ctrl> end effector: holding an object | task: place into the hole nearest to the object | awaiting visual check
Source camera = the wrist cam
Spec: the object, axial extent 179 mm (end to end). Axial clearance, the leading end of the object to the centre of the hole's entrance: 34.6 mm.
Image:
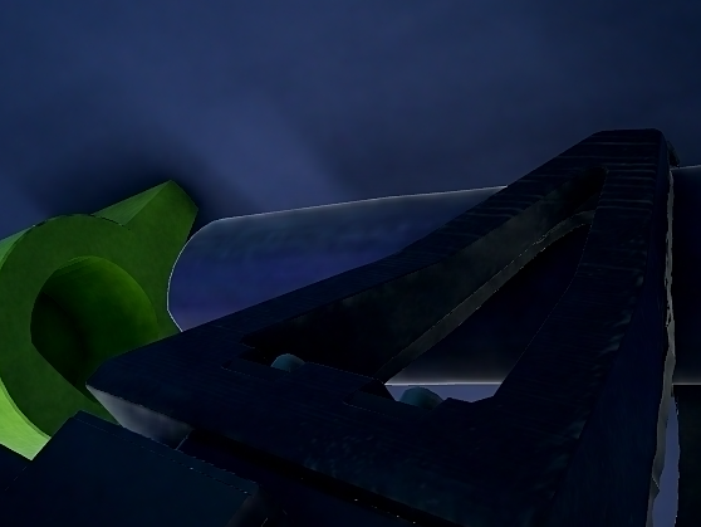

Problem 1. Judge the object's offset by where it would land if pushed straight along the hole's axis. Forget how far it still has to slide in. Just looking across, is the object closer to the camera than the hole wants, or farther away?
farther away
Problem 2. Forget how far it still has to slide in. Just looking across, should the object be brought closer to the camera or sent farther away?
closer
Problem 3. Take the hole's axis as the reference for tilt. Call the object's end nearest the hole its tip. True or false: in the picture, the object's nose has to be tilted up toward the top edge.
False
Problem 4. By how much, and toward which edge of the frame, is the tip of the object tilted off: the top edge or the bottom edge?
9° toward the top edge
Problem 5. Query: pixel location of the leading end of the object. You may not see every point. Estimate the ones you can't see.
(226, 299)
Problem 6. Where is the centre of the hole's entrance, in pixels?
(98, 330)
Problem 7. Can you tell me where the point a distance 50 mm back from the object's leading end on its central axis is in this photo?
(421, 289)
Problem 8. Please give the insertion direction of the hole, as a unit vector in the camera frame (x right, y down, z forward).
[-0.72, 0.23, 0.66]
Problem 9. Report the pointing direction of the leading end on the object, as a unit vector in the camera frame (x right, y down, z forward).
[-0.75, 0.07, 0.65]
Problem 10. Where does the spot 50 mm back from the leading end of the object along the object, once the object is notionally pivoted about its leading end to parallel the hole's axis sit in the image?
(412, 246)
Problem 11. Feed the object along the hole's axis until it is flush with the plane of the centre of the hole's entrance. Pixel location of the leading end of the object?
(128, 327)
